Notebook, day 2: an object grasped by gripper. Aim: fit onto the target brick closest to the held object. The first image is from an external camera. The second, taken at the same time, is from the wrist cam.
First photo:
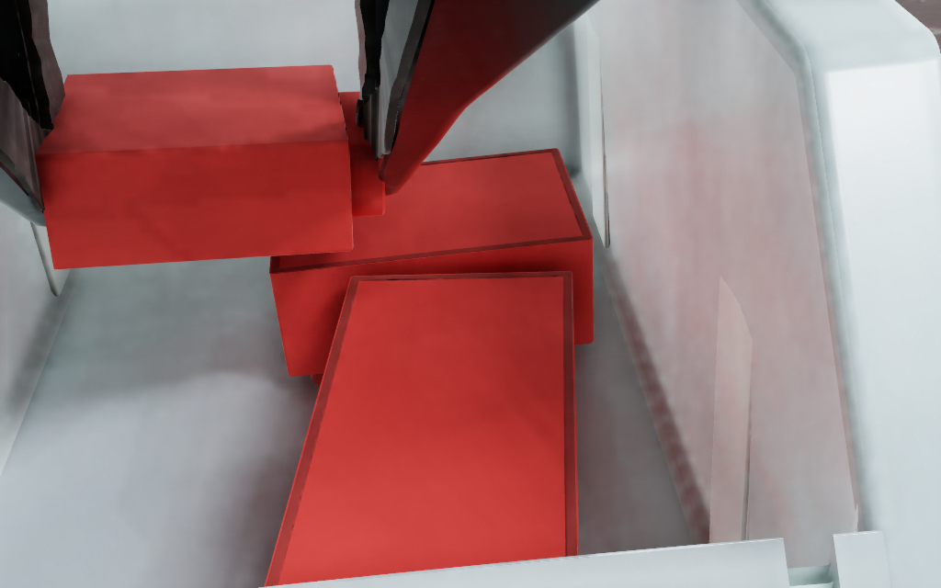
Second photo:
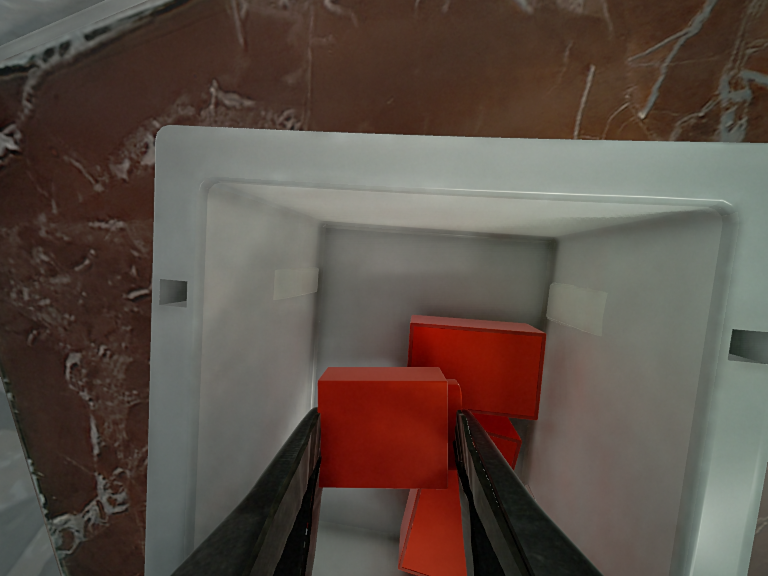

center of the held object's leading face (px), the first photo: (209,211)
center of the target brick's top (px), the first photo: (425,205)
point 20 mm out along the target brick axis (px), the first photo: (413,87)
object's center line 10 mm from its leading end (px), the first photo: (202,145)
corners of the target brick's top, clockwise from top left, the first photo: (275,175), (558,146), (595,239), (267,274)
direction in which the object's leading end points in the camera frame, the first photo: [-0.01, 0.88, 0.48]
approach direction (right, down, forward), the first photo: [0.06, 0.84, 0.54]
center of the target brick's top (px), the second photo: (473,370)
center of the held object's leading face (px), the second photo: (383,412)
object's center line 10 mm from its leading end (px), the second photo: (383,426)
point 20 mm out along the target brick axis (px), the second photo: (485,393)
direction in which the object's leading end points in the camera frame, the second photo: [0.03, -0.01, 1.00]
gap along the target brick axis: 10 mm
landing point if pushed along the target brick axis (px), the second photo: (386,399)
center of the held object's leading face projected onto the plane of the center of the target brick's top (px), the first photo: (222,272)

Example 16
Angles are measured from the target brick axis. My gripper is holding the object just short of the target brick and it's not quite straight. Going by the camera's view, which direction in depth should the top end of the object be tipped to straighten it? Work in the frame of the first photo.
Toward the camera

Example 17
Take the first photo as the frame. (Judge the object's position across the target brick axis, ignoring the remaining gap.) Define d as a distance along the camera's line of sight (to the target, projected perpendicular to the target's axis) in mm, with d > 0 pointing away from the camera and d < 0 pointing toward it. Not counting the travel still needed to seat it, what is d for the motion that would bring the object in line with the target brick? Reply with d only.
12

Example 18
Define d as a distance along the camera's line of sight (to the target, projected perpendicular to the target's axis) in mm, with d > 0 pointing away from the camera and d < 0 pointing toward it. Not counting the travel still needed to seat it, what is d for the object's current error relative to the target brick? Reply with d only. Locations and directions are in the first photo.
-12

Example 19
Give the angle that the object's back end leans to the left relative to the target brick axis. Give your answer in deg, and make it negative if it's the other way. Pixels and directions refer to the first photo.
-5

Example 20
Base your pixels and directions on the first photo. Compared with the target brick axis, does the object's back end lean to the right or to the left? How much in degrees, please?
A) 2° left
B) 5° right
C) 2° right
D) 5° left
B

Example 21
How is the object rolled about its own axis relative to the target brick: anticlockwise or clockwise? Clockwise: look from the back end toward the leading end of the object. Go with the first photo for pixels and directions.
anticlockwise

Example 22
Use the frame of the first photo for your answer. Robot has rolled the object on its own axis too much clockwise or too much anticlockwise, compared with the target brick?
anticlockwise

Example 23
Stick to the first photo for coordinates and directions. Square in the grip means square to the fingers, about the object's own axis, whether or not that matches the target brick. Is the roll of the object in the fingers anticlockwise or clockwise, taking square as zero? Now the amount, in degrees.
1° clockwise

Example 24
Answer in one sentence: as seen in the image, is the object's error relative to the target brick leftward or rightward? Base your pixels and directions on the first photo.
Its error is leftward.

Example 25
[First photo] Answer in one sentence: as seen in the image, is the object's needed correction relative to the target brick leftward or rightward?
Its needed correction is rightward.

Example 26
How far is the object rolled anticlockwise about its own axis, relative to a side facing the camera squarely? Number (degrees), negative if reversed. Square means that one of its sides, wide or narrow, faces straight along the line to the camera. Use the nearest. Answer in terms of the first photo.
-4
